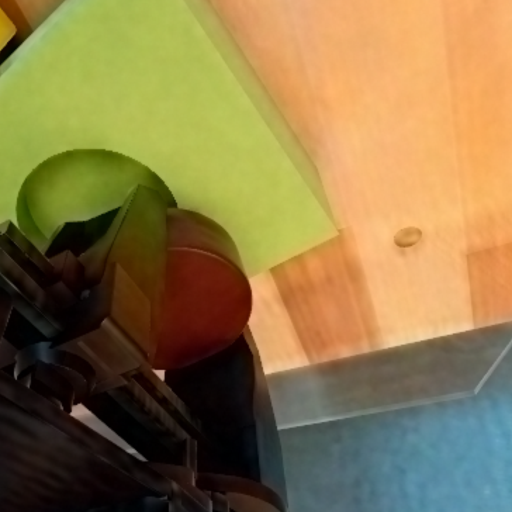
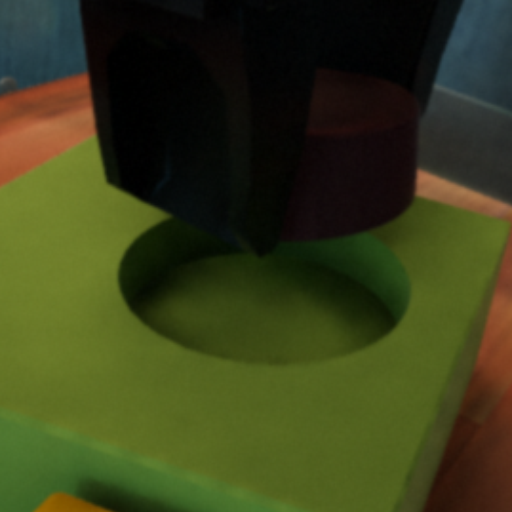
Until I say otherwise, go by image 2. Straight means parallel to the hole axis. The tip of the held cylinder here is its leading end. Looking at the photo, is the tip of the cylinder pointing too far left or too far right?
It's pointing too far right.

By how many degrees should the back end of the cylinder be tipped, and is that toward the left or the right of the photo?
6°, toward the right.

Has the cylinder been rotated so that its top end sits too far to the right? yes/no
no

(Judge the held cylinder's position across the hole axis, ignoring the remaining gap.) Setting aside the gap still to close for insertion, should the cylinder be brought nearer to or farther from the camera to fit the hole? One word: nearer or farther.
nearer

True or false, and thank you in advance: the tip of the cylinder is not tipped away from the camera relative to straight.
True

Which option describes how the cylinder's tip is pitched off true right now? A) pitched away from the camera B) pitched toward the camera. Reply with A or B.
B

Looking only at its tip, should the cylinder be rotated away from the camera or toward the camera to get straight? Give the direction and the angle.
Away from the camera, 6°

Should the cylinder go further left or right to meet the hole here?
left

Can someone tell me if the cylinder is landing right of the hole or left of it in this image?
It's landing right of it.
